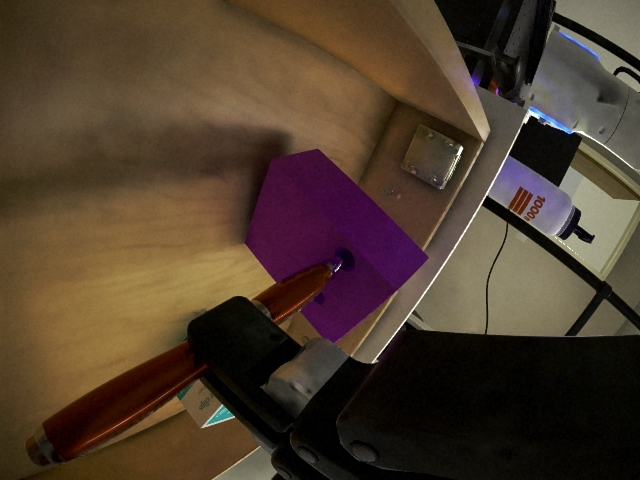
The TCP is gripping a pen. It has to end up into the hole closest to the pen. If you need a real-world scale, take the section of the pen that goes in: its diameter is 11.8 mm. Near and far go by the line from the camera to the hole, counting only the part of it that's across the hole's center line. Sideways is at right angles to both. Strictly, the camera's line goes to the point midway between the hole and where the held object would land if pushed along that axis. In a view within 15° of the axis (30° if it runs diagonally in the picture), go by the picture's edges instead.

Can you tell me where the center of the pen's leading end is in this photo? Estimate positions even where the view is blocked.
(340, 261)
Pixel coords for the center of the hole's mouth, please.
(344, 259)
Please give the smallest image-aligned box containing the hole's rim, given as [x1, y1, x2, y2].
[334, 247, 355, 271]
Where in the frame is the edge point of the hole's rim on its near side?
(352, 254)
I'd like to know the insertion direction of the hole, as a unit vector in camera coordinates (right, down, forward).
[0.66, -0.35, 0.66]
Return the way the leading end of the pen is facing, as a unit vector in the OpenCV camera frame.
[0.55, -0.28, 0.78]
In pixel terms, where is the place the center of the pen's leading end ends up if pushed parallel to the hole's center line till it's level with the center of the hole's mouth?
(343, 259)
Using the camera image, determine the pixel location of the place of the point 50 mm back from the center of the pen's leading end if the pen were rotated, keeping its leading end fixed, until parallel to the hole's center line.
(254, 315)
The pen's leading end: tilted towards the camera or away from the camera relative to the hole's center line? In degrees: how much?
Away, 10°
